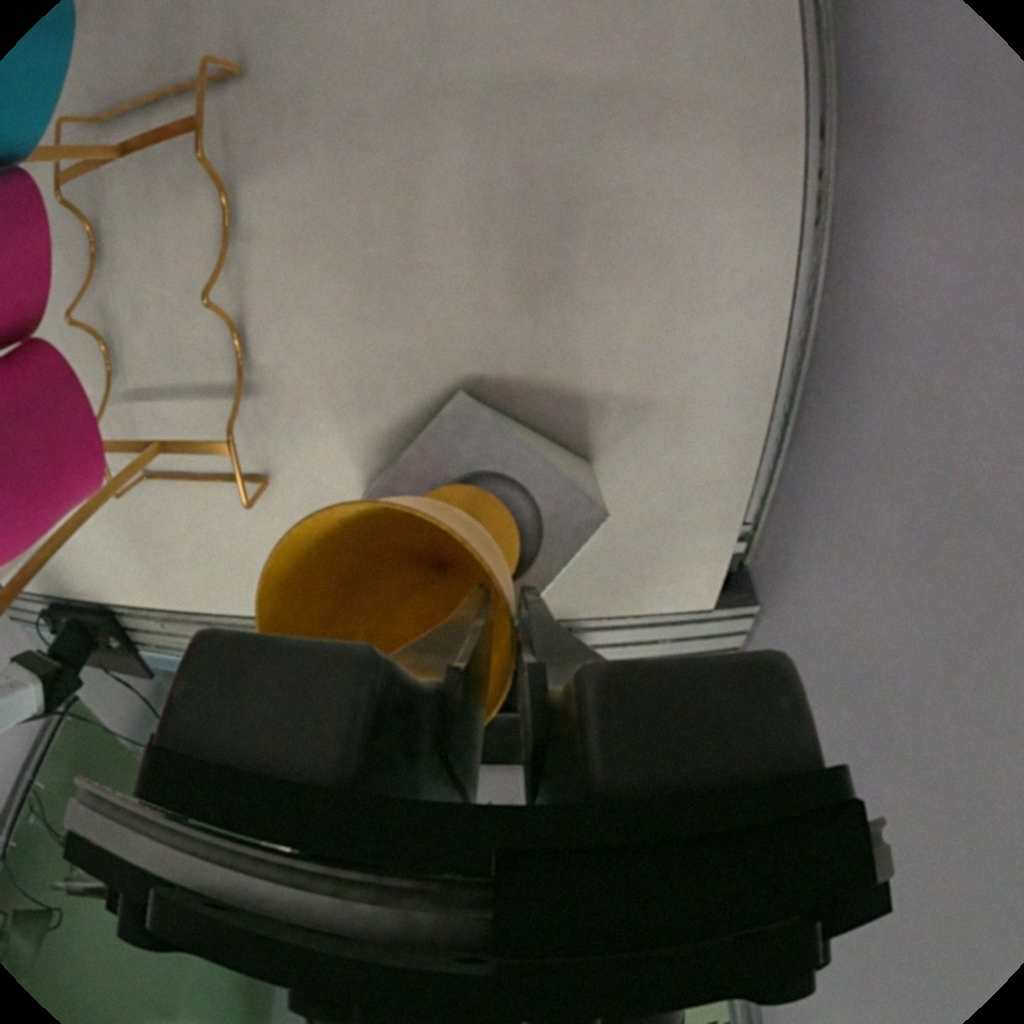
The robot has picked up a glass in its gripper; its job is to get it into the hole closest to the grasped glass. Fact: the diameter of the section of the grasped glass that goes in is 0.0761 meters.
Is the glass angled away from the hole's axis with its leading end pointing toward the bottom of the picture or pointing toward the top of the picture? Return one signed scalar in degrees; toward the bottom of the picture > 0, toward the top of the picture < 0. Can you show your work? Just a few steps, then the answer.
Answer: Leading end at (459, 544)
50 mm back along its center line: (444, 560)
If it were straight, that would be at (438, 540)
The difference has a component of 20.7 px toward the bottom of the picture
At about 1.89 px/mm, that's 20.7 / 1.89 = 11.0 mm
Its rear end leans asin(11.0 / 50) = 13° that way, so its leading end points toward the top of the picture
Final answer: -13

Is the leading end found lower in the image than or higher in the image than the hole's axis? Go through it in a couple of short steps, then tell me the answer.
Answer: Leading end at (459, 544), hole at (482, 529)
Gap along the axis ≈ 10.9 mm
Pushed straight in, it lands at (463, 545)
Its miss has a component of 15.6 px toward the bottom of the picture
Scale that way ≈ 1.53 px/mm
Offset = 15.6 / 1.53 = 10.2 mm
Final answer: lower

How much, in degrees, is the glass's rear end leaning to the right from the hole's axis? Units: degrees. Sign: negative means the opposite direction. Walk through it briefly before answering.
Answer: Leading end at (459, 544)
50 mm back along its center line: (444, 560)
If it were straight, that would be at (438, 540)
The difference has a component of 5.9 px to the right
At about 1.82 px/mm, that's 5.9 / 1.82 = 3.2 mm
Its rear end leans asin(3.2 / 50) = 4° that way, so its leading end points to the left
Final answer: 4
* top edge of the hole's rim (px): (483, 470)
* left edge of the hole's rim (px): (424, 530)
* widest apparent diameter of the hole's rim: 120 px
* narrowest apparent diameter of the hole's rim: 117 px
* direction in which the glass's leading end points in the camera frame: [0.05, -0.10, 0.99]
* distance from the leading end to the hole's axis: 16.4 mm
